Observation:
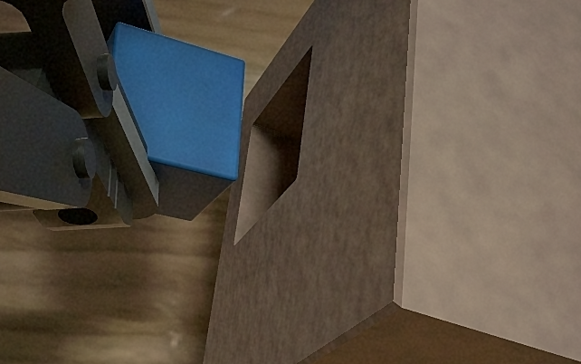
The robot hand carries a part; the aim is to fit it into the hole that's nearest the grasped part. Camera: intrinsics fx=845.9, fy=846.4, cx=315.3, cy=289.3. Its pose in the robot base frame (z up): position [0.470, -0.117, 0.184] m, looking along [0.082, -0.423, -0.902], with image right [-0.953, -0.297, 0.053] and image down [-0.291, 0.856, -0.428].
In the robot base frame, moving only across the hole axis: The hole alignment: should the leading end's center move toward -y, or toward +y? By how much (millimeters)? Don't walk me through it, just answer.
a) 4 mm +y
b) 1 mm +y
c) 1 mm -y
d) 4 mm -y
a
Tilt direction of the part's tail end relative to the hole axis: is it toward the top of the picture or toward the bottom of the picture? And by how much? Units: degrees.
down, 5°
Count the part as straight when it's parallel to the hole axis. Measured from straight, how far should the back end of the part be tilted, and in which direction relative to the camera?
5°, away from the camera
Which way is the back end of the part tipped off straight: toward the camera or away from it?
The back end is tipped toward the camera.
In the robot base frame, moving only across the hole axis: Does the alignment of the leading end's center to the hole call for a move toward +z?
yes
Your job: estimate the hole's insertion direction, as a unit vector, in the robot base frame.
[-0.90, -0.19, -0.40]
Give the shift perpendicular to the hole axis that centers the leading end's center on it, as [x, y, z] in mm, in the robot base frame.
[-5.5, 3.8, 10.5]
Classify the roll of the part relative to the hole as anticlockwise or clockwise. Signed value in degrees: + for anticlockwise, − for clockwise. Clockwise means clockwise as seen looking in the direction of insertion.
-6
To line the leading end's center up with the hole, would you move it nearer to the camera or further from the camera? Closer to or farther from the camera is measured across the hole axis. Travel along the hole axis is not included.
nearer
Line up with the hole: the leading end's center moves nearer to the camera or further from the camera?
nearer
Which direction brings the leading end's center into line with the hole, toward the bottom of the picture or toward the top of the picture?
up
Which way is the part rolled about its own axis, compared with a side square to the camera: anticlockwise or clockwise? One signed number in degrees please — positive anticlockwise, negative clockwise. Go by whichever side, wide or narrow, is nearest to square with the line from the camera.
27
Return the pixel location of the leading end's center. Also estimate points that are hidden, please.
[218, 144]
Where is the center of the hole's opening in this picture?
[271, 148]
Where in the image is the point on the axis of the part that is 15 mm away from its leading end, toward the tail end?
[145, 125]
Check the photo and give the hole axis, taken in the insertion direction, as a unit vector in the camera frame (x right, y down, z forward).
[0.89, 0.27, 0.37]
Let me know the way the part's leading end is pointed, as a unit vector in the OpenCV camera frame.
[0.89, 0.16, 0.43]
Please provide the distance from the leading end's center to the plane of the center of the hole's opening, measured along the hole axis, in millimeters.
7 mm
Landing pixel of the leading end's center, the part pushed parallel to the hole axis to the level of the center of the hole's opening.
[252, 156]
